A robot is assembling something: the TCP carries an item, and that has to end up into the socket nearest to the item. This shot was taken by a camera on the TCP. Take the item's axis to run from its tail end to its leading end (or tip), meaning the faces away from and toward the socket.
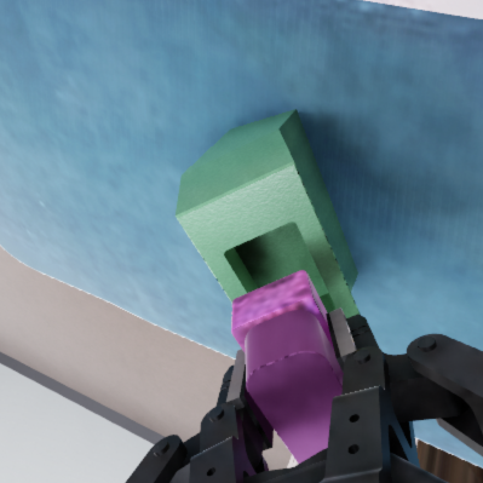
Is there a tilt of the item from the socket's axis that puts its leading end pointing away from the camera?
yes
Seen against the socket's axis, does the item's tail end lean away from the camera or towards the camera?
towards
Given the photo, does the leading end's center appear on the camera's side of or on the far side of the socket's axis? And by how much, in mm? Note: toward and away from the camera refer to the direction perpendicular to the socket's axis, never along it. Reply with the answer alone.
6.3 mm to the far side
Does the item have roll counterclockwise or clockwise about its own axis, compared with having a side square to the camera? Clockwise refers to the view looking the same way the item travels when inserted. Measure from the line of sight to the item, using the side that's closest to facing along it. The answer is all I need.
counterclockwise
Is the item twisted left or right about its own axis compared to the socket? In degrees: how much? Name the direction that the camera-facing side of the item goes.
1° left
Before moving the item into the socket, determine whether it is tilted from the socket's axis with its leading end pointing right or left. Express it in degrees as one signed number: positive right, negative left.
+2
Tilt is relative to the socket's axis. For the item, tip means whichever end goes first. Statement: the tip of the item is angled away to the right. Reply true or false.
true
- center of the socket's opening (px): (286, 289)
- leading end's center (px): (299, 340)
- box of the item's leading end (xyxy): [230, 268, 359, 400]
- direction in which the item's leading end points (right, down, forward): [-0.05, -0.46, 0.89]
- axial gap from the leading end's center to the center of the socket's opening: 27.5 mm
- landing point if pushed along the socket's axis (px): (288, 299)
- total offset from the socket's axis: 6.3 mm
